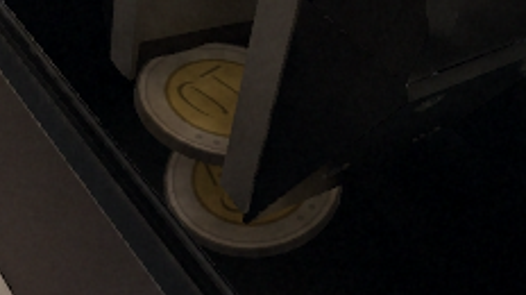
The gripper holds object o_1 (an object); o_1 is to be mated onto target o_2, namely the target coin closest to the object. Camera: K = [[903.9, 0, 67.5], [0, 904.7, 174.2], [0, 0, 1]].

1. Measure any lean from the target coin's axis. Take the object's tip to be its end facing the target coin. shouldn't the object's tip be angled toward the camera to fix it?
no
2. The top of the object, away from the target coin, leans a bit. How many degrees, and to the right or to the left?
15° to the right
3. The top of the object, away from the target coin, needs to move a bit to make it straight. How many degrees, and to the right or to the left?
15° to the left
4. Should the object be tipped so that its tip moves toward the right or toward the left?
Its tip should move toward the right.
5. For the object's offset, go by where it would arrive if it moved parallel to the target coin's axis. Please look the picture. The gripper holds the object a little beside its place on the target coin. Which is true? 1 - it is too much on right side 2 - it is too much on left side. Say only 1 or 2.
2
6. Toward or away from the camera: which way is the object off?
Away from the camera
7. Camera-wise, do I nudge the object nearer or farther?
nearer
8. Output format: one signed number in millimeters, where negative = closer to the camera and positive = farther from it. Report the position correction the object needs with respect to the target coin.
-6.2
